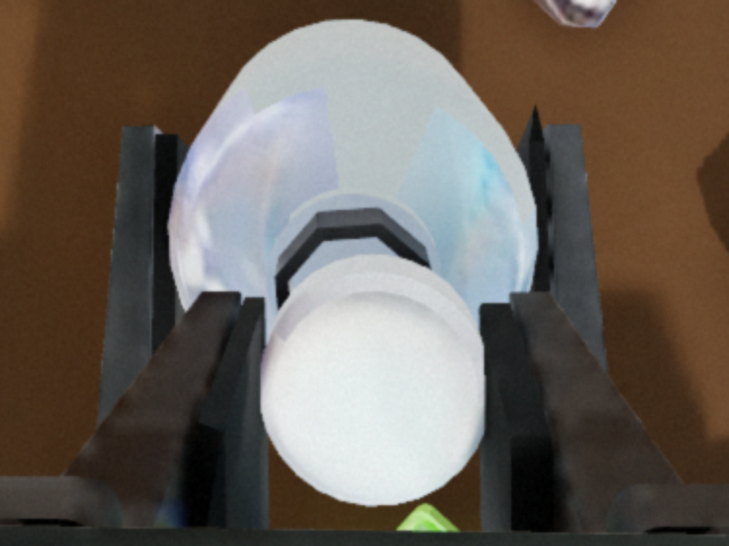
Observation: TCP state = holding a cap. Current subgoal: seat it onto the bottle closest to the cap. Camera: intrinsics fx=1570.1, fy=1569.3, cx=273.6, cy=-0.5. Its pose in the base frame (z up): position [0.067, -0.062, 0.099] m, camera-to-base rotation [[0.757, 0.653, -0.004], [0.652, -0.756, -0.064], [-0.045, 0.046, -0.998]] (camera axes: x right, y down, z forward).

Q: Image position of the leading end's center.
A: (374, 362)

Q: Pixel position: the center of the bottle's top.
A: (354, 302)

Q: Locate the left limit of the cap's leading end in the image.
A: (266, 361)

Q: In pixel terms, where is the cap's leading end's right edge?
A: (484, 364)

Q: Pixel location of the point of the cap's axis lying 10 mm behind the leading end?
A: (374, 386)

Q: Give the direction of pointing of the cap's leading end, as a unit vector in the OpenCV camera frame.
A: [0.07, 0.01, 1.00]

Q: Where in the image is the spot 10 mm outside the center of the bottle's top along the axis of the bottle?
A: (355, 327)

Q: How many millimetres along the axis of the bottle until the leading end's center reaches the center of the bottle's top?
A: Can't tell exactly from nearly end-on: about 0 to 12 mm. A look from the side would settle it.

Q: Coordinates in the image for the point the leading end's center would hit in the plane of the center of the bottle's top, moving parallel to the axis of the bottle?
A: (374, 356)

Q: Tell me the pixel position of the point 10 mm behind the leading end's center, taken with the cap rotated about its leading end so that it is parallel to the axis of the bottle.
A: (376, 392)

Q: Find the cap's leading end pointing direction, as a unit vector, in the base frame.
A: [0.05, -0.03, -1.00]

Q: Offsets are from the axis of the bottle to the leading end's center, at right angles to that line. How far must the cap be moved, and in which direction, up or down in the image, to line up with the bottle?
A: 5.6 mm up

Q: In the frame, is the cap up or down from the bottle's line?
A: It's down from the line in the frame.

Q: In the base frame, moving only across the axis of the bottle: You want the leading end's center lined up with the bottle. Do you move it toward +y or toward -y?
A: +y

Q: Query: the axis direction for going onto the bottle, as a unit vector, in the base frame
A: [0.00, 0.00, -1.00]

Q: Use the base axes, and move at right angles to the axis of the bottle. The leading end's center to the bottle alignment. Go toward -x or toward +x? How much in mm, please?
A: -x, 5.2 mm

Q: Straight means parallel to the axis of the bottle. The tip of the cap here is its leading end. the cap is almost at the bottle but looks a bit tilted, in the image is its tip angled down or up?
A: its tip is angled down.

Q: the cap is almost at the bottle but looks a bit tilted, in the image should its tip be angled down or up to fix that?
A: its tip should be angled up.

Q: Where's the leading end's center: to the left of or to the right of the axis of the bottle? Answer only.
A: right

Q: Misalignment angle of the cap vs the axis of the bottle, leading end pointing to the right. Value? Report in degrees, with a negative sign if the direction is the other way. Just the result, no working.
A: 1.2
